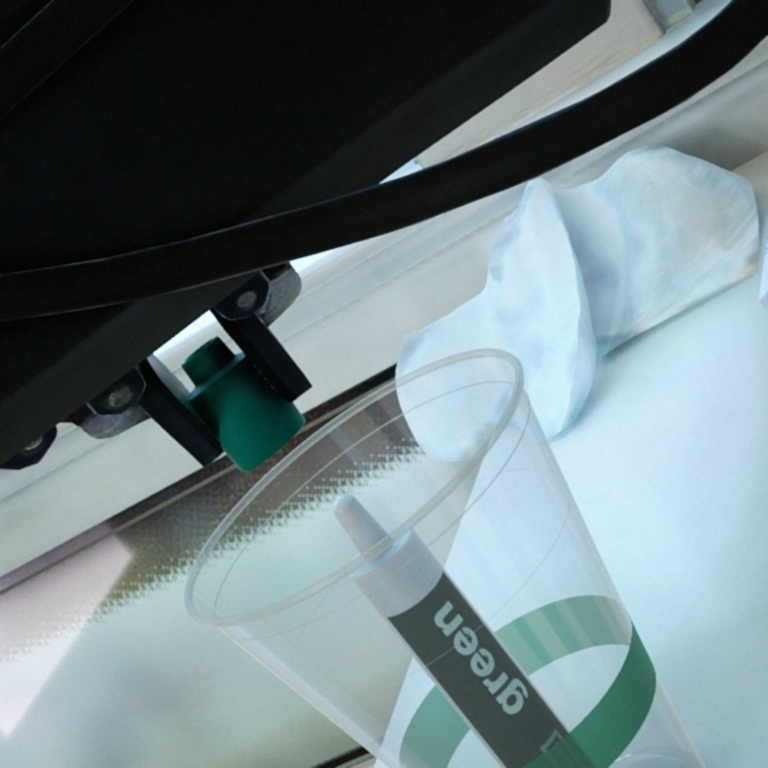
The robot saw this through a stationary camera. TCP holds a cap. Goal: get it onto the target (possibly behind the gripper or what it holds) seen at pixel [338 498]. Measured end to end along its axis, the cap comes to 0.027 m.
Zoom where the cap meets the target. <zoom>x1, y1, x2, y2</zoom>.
<zoom>130, 290, 380, 540</zoom>
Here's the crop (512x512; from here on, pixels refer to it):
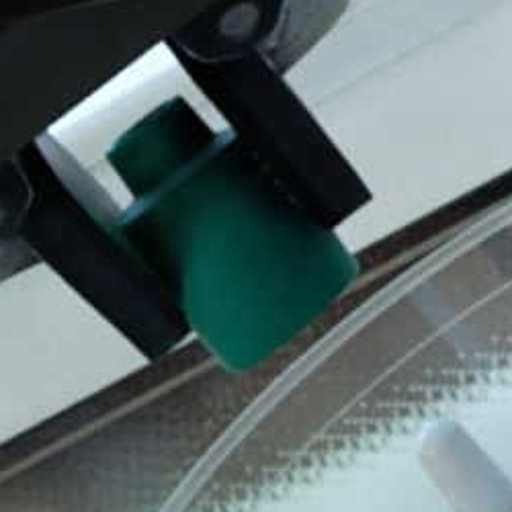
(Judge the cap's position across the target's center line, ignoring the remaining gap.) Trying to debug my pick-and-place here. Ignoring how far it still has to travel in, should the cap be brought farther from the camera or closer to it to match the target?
Closer
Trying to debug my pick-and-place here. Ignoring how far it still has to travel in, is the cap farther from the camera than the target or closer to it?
Farther
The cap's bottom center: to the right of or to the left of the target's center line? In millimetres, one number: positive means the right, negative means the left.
-4
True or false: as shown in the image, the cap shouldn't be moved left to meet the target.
True
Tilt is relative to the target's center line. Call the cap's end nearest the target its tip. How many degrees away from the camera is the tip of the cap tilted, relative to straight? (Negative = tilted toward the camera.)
-7°
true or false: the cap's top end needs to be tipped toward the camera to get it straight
true
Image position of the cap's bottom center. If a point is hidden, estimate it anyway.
[297, 322]
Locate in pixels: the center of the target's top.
[427, 427]
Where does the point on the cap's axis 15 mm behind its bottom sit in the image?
[211, 212]
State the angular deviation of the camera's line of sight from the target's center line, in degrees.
72
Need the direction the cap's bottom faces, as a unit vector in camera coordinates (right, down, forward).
[0.60, 0.79, 0.15]
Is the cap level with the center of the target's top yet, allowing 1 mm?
no
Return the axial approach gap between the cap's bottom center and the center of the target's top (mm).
17
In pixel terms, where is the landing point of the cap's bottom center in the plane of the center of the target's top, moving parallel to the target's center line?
[391, 441]
